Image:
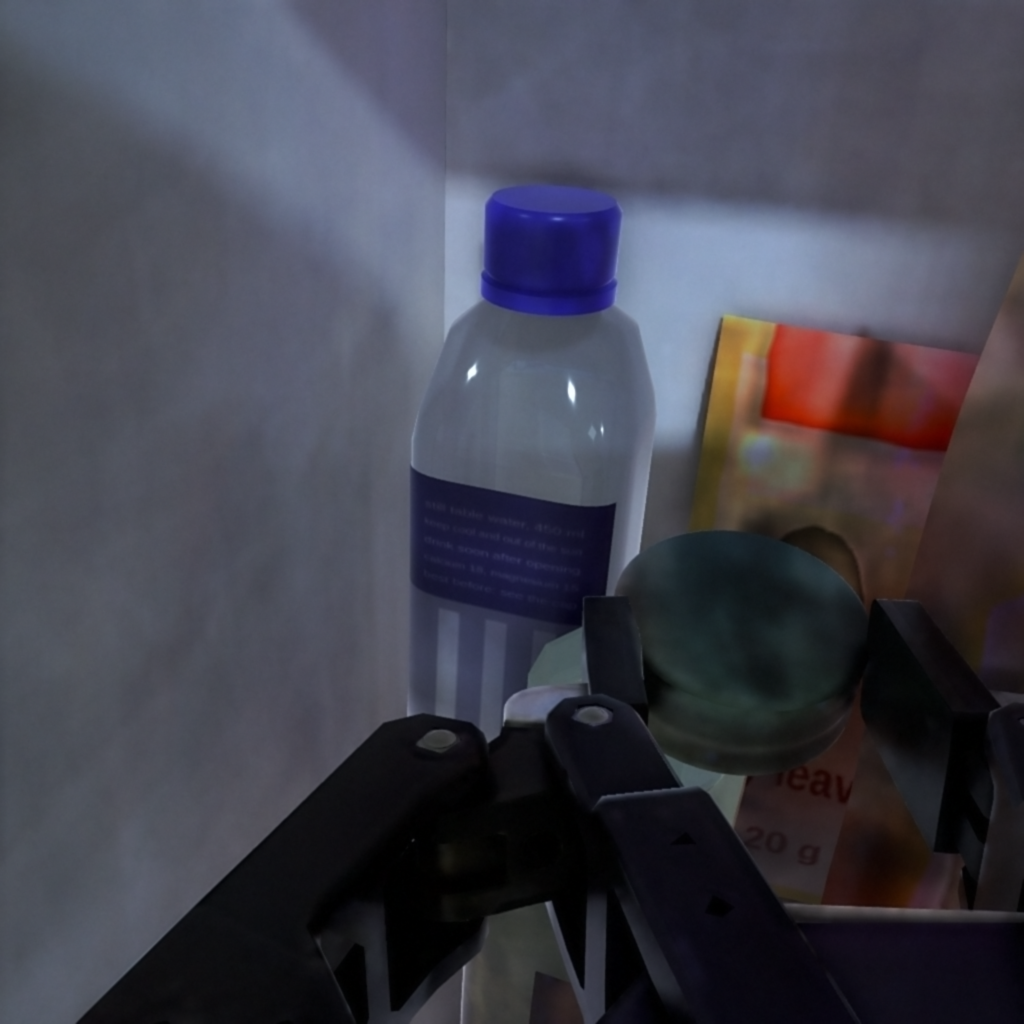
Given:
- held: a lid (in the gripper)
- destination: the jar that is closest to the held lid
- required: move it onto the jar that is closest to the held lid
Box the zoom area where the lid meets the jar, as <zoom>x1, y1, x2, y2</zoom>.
<zoom>350, 330, 970, 950</zoom>
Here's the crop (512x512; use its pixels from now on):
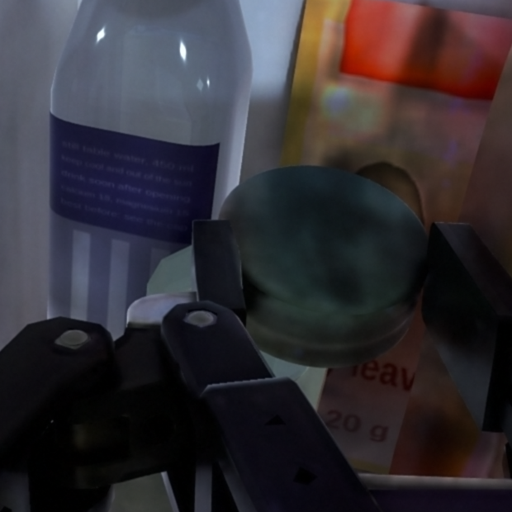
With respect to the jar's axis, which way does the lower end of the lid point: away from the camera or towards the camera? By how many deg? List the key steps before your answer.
If it were straight, the lid would be seen about 53° from end-on
It's seen about 45° from end-on
Its top leans 53 - 45 = 8° towards the camera, so its lower end points away from the camera
=> Away, 8°
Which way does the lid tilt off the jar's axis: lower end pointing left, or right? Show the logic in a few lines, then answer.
Lower end at [309, 283]
10 mm back along its center line: [317, 250]
If it were straight, that would be at [316, 245]
The difference has a component of 1.3 px right
At about 4.88 px/mm, that's 1.3 / 4.88 = 0.3 mm
Its top leans asin(0.3 / 10) = 2° that way, so its lower end points left
=> Left
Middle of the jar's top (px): [233, 292]
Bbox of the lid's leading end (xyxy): [208, 213, 414, 368]
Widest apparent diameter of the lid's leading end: 209 px
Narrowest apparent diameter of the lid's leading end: 149 px
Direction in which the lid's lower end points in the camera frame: [-0.03, 0.79, 0.62]
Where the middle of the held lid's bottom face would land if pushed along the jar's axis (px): [305, 307]
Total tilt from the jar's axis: 9°
